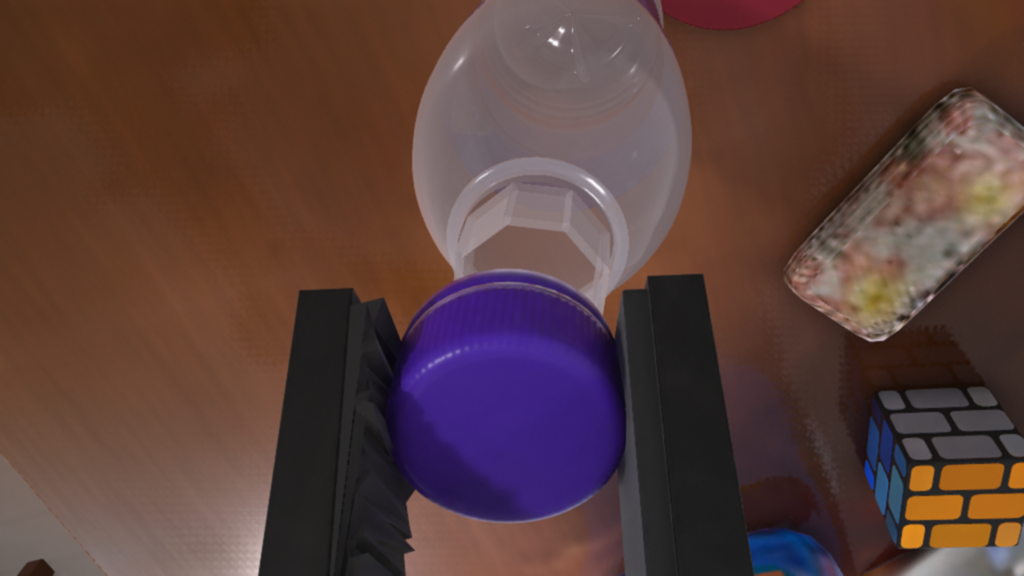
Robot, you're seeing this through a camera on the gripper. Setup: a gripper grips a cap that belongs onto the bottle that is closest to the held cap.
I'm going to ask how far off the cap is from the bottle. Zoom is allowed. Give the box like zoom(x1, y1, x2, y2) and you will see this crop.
zoom(320, 90, 680, 450)
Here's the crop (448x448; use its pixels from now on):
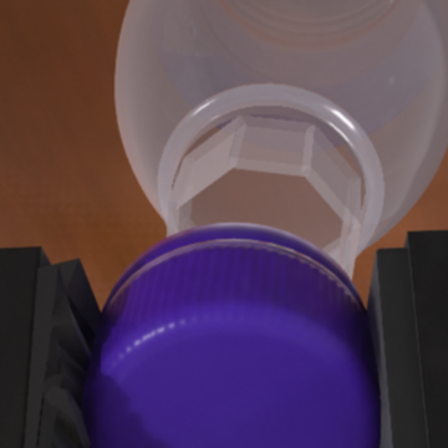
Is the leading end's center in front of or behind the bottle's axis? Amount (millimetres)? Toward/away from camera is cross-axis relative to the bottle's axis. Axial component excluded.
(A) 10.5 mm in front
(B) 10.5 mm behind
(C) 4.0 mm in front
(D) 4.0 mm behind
D
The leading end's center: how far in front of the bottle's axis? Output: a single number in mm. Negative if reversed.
-4.0
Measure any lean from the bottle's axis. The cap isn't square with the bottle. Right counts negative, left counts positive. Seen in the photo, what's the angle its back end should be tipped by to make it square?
5.2°
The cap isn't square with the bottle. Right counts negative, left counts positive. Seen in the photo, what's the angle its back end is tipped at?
-5.2°
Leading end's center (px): [234, 338]
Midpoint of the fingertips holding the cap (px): [231, 304]
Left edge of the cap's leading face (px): [100, 323]
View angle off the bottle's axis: 29.7 degrees
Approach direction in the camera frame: [0.10, -0.49, 0.87]
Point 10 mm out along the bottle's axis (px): [254, 291]
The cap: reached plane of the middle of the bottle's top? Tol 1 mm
No
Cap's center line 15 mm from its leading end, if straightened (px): [219, 425]
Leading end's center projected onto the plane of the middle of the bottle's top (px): [245, 273]
